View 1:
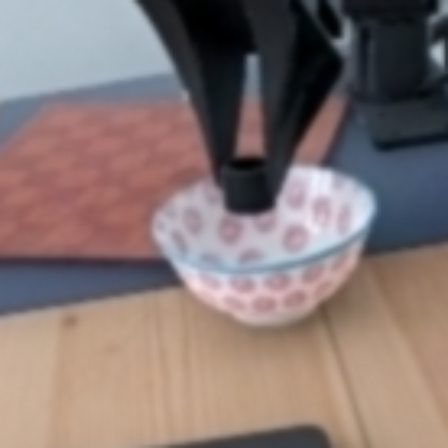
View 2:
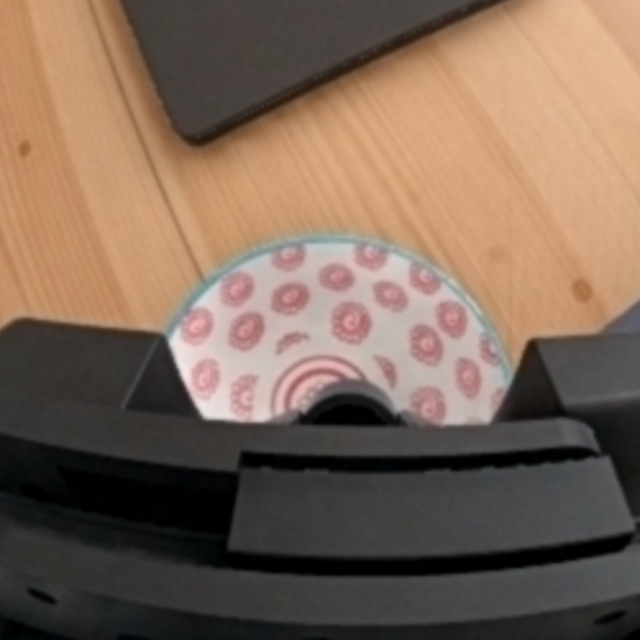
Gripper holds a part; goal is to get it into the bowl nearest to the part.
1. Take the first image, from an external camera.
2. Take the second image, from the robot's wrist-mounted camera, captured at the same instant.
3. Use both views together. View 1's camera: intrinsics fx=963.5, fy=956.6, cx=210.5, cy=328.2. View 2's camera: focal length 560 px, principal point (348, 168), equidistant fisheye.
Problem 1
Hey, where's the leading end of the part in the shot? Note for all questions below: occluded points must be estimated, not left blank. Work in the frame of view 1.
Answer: (250, 207)
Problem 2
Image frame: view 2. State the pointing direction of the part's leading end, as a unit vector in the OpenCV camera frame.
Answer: [0.02, 0.20, 0.98]
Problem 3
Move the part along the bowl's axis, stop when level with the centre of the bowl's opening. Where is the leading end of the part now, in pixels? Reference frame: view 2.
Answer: (350, 421)
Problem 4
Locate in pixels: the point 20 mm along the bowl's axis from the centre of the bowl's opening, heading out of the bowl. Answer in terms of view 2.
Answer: (324, 428)
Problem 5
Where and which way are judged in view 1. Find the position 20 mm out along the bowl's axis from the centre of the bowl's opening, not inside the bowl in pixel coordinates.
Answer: (259, 178)
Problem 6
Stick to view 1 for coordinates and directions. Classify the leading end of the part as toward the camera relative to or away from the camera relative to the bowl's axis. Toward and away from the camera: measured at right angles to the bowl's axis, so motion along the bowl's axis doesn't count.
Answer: Away
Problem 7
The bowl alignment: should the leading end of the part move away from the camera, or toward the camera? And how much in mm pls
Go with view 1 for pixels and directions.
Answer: 4 mm toward
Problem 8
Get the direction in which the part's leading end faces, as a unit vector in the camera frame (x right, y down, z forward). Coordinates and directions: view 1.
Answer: [0.08, 0.88, 0.46]
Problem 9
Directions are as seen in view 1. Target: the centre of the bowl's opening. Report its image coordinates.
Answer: (263, 211)
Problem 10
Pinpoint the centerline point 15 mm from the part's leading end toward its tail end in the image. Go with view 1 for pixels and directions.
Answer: (248, 180)
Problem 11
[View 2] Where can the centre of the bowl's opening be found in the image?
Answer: (327, 420)
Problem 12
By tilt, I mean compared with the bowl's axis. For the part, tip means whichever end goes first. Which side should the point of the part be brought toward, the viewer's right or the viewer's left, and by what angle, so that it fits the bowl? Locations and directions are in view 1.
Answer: The viewer's right, 4°
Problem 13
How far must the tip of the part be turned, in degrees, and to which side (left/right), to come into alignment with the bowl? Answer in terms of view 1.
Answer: 4 degrees, right
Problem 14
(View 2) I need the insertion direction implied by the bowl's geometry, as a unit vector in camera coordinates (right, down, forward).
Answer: [0.01, 0.32, 0.95]
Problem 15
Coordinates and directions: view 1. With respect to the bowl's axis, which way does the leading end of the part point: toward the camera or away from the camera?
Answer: Toward
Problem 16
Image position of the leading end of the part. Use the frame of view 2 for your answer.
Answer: (350, 422)
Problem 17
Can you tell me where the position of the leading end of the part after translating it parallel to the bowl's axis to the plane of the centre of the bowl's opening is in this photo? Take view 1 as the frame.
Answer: (250, 210)
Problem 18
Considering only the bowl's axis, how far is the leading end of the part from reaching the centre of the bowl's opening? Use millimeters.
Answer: 2 mm
